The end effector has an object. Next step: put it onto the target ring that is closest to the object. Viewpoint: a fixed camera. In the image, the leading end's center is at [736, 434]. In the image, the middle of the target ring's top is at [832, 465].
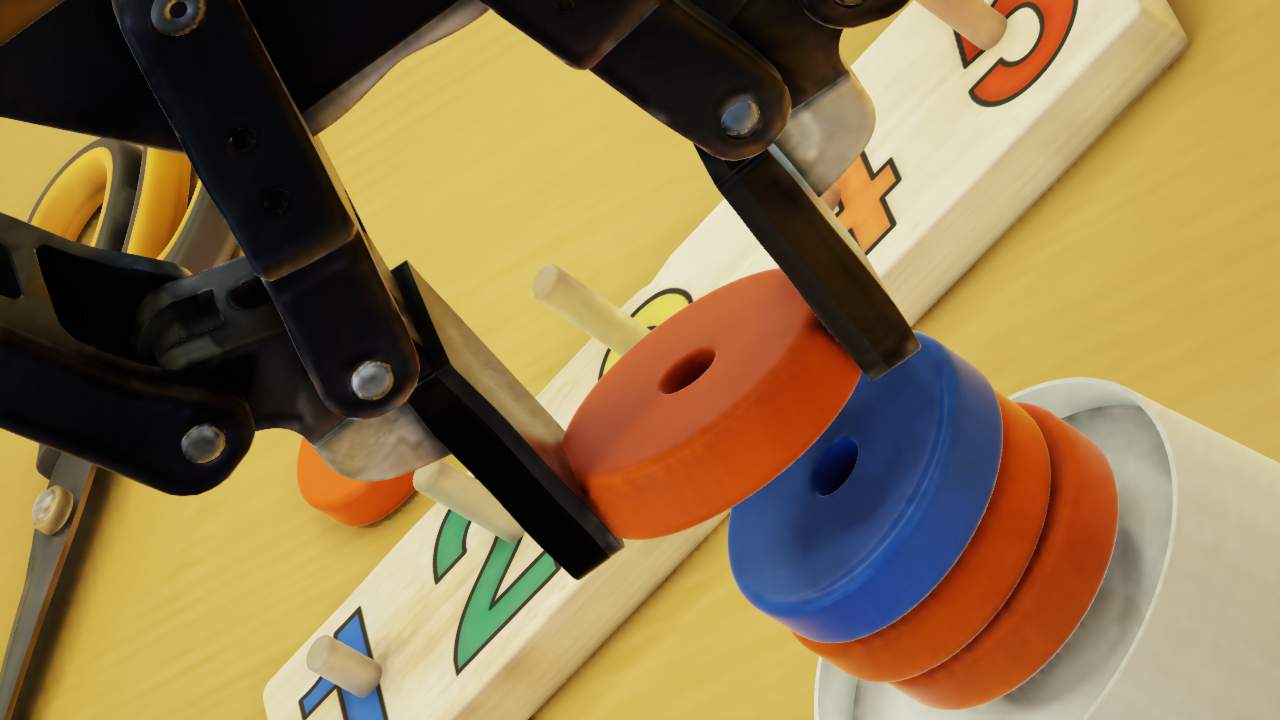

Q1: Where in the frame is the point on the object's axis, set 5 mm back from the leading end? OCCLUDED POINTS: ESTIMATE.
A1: [711, 402]
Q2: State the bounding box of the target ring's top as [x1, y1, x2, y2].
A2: [723, 325, 946, 609]
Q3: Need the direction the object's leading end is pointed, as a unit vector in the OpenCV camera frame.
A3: [0.57, 0.74, 0.35]
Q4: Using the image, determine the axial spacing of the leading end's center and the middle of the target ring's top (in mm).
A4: 13.8
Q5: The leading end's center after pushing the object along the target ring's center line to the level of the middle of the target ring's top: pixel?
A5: [821, 489]
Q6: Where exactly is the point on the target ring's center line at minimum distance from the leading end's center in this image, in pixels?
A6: [747, 410]
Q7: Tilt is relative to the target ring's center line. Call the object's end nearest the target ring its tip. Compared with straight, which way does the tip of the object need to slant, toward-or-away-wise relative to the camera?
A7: Away from the camera
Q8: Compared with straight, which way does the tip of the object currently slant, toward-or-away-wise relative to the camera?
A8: Toward the camera
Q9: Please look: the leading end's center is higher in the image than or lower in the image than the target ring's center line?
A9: Lower
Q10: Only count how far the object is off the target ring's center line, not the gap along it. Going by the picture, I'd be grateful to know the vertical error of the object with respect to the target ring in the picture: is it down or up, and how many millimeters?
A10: Down, 2.9 mm
